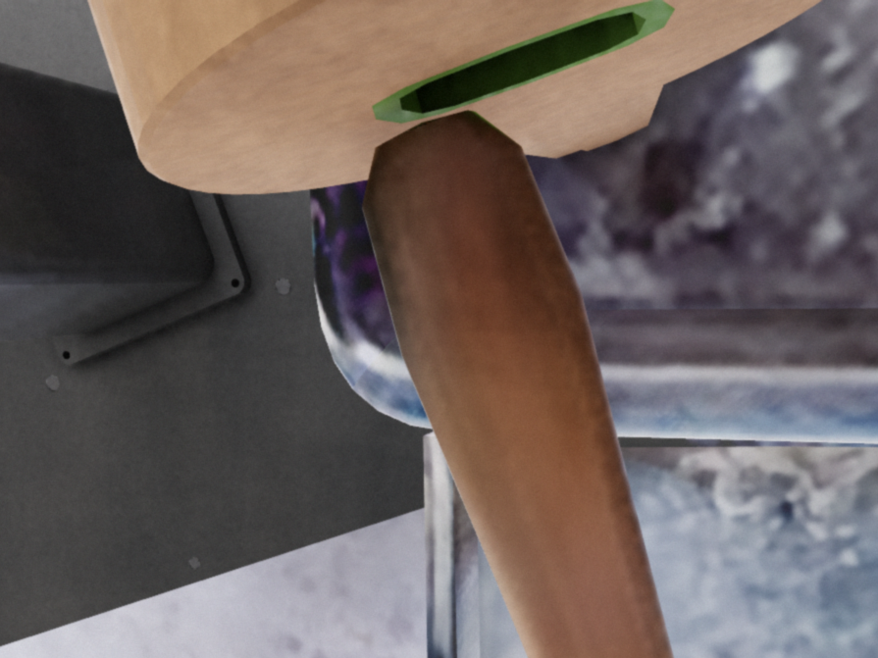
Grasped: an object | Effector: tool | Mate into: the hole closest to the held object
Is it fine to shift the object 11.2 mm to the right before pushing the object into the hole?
Yes. It's already straight, so go ahead.

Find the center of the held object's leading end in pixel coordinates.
[421, 122]

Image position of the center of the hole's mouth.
[520, 65]

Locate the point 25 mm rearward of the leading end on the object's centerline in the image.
[499, 354]

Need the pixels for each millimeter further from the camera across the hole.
2.5

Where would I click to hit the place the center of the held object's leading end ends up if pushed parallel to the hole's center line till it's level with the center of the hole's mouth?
[415, 101]
